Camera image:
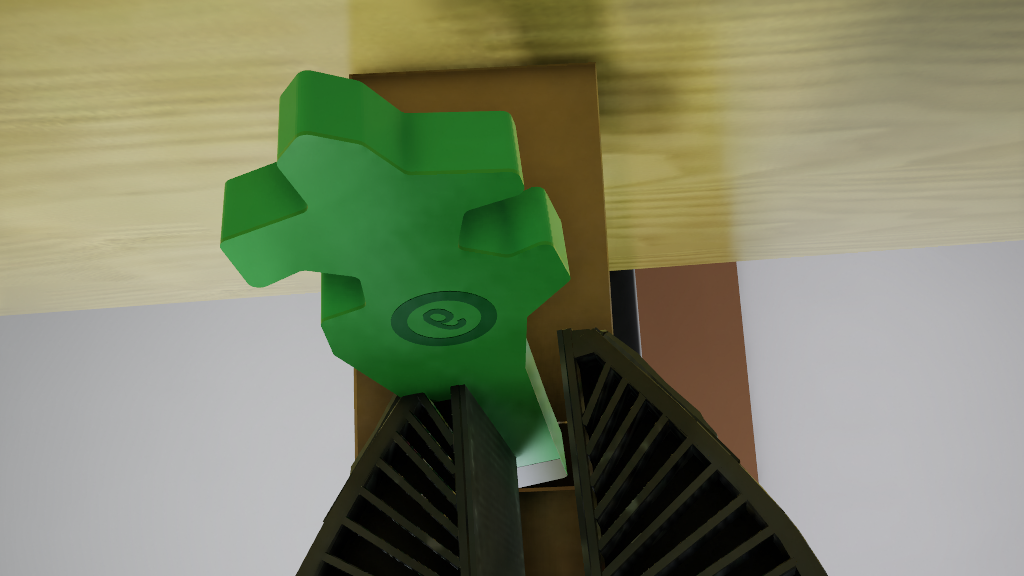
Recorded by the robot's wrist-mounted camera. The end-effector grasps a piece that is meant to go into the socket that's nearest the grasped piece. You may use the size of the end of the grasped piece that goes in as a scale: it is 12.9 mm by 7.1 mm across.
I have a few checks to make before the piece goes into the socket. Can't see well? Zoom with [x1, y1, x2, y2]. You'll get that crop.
[390, 226, 740, 576]
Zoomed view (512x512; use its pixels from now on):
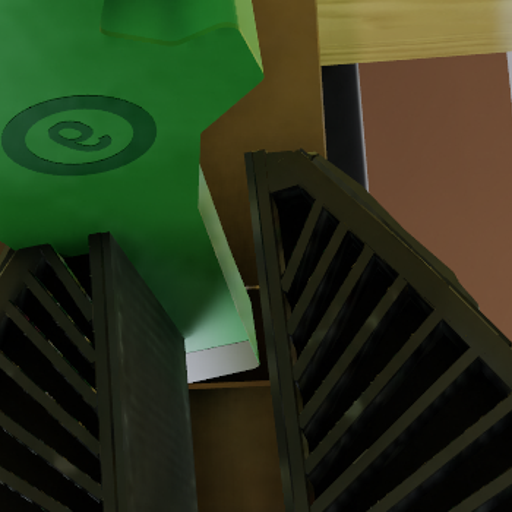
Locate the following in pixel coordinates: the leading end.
(196, 351)
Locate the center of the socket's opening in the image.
(213, 337)
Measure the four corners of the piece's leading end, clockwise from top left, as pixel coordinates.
(138, 330), (247, 311), (256, 373), (144, 392)
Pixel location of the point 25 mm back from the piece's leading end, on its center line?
(146, 256)
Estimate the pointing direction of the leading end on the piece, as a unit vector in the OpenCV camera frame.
[0.20, 0.51, 0.84]
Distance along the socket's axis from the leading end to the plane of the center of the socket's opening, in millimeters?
Unclear when looking along the axis: roughly 0 to 8 mm. A side view would help.
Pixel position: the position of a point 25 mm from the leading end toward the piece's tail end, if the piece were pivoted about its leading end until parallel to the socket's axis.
(195, 358)
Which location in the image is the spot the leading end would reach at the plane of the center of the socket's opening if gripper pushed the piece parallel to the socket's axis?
(196, 351)
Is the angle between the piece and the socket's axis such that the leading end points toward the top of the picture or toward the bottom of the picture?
down
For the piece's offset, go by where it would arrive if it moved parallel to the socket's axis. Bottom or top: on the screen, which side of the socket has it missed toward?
bottom
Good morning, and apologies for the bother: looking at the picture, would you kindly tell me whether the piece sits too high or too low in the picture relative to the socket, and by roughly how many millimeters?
Too low, by 1 mm
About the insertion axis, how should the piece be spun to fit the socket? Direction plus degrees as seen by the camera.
CW 6°
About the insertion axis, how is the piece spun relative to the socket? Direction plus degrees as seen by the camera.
CCW 6°
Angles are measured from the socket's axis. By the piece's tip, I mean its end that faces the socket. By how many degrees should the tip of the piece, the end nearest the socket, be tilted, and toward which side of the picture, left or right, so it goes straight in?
10° to the left
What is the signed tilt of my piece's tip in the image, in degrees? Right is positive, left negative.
10°
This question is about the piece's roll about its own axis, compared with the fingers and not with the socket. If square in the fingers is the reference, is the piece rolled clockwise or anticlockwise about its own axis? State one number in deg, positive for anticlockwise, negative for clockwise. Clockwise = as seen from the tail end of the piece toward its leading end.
2
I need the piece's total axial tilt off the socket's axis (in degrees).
24°
